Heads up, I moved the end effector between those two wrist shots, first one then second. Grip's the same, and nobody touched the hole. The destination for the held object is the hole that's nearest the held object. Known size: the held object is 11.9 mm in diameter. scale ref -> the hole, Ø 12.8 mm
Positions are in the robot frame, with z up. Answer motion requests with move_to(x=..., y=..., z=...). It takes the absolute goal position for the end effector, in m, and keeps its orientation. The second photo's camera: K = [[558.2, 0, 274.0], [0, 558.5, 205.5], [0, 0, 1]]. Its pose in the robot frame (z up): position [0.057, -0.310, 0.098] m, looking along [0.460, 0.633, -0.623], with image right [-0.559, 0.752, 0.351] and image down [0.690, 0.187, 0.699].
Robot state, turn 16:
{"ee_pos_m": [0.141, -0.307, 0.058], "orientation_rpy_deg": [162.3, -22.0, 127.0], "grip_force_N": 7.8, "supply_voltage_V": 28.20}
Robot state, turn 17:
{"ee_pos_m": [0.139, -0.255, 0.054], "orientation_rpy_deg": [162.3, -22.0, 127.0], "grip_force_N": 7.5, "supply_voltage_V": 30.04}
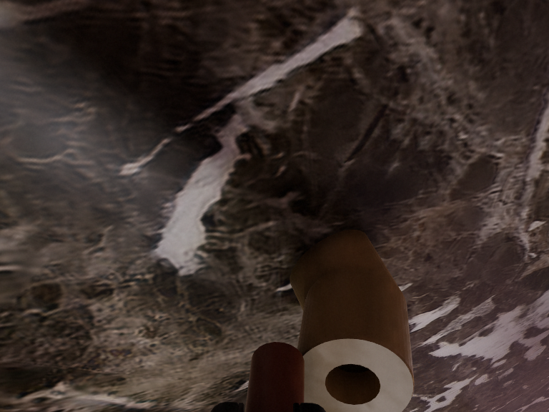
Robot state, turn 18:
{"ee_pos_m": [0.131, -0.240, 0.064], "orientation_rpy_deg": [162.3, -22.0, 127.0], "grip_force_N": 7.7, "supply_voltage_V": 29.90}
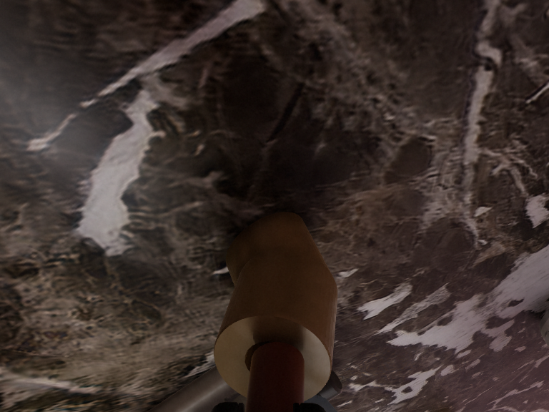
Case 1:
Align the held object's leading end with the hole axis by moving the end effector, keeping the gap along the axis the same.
move_to(x=0.135, y=-0.239, z=0.064)
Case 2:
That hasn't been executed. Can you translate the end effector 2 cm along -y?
move_to(x=0.131, y=-0.260, z=0.064)
